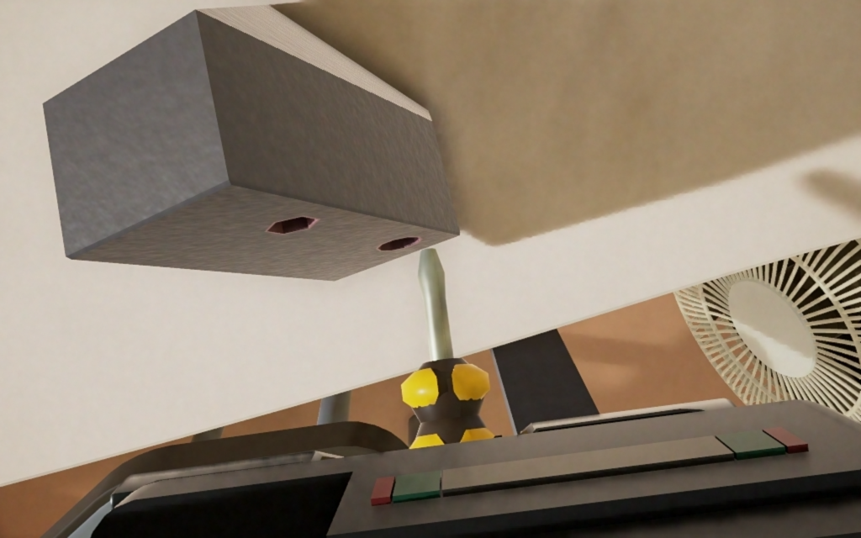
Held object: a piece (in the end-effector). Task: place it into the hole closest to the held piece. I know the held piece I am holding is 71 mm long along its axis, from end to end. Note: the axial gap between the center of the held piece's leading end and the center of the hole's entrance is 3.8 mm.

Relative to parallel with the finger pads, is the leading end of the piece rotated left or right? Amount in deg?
0°
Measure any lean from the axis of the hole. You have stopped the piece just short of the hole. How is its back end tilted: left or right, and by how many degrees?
Left, 6°
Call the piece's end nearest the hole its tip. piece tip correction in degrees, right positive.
-6
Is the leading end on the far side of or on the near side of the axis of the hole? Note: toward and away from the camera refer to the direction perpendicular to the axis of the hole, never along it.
Near side
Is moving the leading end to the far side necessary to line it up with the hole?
Yes
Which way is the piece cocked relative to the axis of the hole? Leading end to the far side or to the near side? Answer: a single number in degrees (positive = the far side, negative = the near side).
2
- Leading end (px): [428, 250]
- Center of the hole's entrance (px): [399, 244]
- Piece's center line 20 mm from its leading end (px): [441, 350]
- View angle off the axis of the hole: 77°
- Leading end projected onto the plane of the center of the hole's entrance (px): [423, 232]
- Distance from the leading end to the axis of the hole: 7.3 mm
